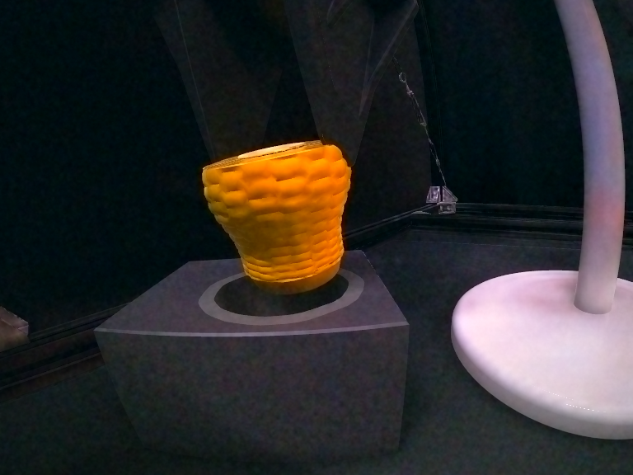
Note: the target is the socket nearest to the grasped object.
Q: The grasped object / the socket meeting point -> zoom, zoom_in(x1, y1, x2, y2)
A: zoom_in(200, 90, 470, 360)
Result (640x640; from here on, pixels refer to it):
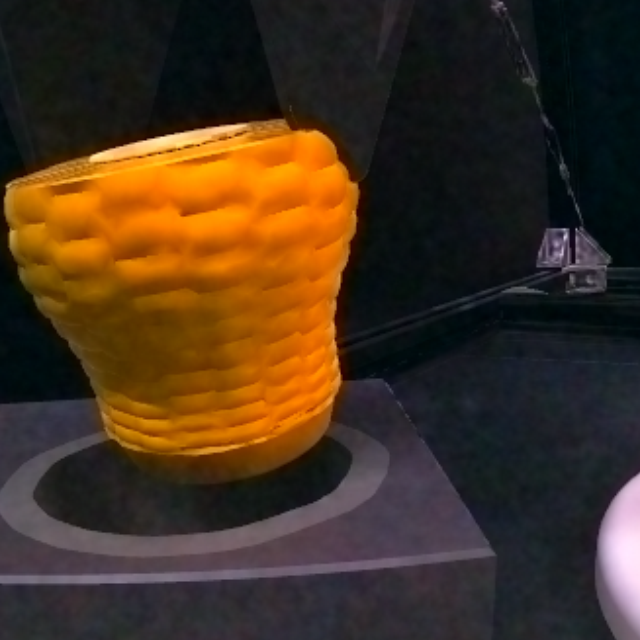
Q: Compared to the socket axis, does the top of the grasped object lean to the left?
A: Yes
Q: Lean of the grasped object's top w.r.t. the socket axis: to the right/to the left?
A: Left
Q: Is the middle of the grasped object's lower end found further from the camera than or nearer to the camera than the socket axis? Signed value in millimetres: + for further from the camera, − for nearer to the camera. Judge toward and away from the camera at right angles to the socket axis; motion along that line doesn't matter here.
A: 4.7
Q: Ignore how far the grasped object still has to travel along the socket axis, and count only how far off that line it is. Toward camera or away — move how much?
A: 4.7 mm toward the camera.
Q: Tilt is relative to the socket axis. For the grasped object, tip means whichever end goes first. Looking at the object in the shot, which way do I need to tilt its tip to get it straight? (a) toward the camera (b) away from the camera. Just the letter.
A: a
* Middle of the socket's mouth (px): (191, 467)
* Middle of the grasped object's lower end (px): (229, 431)
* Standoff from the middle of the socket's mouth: 2.6 mm
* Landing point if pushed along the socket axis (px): (231, 451)
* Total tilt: 12 degrees
